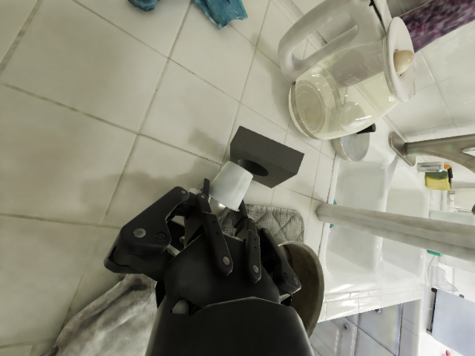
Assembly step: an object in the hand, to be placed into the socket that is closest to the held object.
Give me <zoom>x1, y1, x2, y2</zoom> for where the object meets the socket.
<zoom>190, 130, 290, 230</zoom>
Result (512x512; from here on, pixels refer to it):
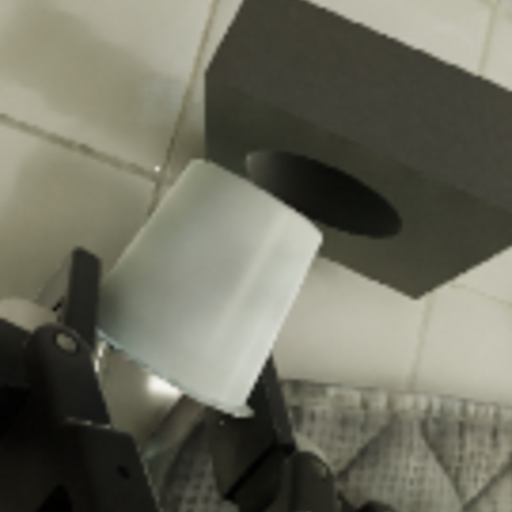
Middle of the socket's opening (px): (321, 196)
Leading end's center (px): (258, 197)
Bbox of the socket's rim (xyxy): [245, 150, 401, 237]
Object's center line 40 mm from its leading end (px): (172, 341)
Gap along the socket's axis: 7.2 mm
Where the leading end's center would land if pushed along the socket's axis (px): (271, 171)
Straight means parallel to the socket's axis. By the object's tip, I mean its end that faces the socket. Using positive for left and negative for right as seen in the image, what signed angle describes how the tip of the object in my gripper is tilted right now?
-6°
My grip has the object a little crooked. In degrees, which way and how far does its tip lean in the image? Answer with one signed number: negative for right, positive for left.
-6°
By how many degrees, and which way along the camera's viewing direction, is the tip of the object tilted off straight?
11° toward the camera
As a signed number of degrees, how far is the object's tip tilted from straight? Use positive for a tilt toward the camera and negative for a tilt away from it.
+11°
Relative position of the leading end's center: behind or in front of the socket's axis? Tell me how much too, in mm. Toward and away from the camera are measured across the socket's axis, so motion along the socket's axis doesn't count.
Hard to tell from this view: probably between 6.0 mm in front and 6.0 mm behind. A closer look or another angle would help.
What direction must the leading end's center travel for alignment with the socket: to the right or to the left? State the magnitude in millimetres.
Right, 13.6 mm
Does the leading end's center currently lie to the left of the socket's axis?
Yes
